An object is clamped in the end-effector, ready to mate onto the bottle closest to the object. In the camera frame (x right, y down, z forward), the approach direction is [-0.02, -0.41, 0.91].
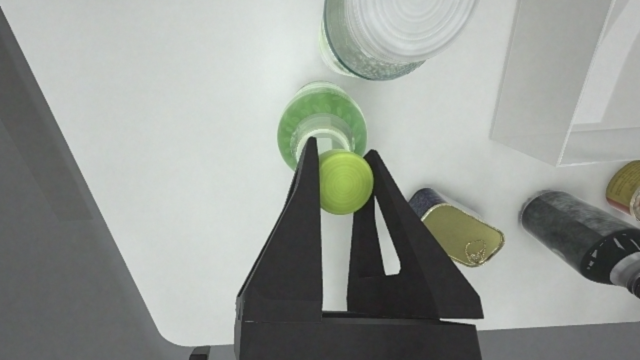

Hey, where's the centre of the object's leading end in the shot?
(336, 179)
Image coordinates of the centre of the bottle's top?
(323, 161)
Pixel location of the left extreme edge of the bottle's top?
(298, 165)
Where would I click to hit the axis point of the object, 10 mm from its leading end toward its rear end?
(342, 184)
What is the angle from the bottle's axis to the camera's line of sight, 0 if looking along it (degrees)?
20°
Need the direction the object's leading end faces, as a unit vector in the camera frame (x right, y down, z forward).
[-0.21, -0.21, 0.95]
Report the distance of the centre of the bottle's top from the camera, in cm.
13.2 cm
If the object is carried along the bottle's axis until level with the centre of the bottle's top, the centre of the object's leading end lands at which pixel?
(335, 171)
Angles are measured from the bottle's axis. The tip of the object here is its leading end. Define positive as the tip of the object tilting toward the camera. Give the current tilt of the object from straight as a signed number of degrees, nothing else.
-10
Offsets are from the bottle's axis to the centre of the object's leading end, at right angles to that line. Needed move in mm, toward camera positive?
6 mm
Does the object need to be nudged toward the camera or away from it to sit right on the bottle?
Toward it
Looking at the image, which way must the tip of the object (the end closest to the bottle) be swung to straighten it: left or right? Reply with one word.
right
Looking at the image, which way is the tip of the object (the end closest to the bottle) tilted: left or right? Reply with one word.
left
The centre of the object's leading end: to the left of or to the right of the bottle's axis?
right
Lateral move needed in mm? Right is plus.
-5 mm
